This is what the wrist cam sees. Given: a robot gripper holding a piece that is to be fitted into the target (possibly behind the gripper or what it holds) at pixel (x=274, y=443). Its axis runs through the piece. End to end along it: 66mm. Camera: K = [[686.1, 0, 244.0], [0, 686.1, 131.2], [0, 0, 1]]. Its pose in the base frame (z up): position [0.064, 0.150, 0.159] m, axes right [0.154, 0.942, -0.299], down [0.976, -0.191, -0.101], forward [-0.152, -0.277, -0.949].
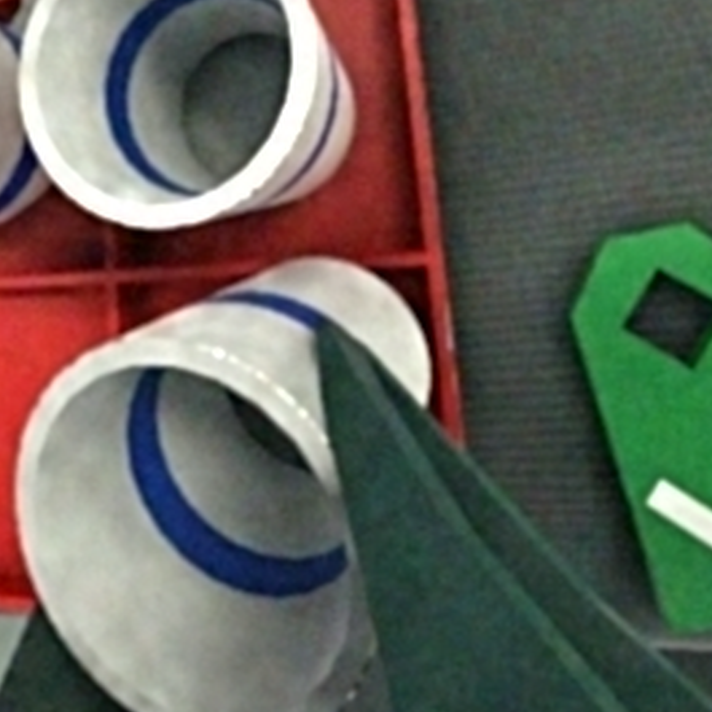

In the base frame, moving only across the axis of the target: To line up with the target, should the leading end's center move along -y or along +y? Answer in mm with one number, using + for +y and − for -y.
-16.0
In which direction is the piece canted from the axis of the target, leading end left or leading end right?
Right
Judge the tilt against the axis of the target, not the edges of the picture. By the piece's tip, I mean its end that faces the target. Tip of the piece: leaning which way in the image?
Right
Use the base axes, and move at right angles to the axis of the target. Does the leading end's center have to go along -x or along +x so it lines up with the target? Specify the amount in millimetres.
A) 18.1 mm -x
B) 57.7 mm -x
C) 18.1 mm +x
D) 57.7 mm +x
C
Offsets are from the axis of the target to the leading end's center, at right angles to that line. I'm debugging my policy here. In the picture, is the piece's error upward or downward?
Upward
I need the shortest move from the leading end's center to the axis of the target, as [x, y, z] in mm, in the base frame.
[18.1, -16.0, 0.0]
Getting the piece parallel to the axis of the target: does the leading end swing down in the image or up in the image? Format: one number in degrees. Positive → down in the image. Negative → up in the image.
8
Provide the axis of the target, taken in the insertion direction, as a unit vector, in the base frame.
[0.00, 0.00, -1.00]
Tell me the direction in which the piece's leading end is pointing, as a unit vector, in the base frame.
[-0.12, 0.12, -0.98]
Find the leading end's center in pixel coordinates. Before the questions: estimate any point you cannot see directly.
(324, 359)
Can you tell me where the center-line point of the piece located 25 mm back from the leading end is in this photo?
(285, 407)
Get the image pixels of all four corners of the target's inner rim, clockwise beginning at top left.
(114, 281), (427, 264), (469, 642), (131, 609)
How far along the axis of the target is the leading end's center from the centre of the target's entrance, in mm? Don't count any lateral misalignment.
5.5 mm
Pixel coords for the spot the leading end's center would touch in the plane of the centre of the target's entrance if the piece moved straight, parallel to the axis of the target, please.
(329, 354)
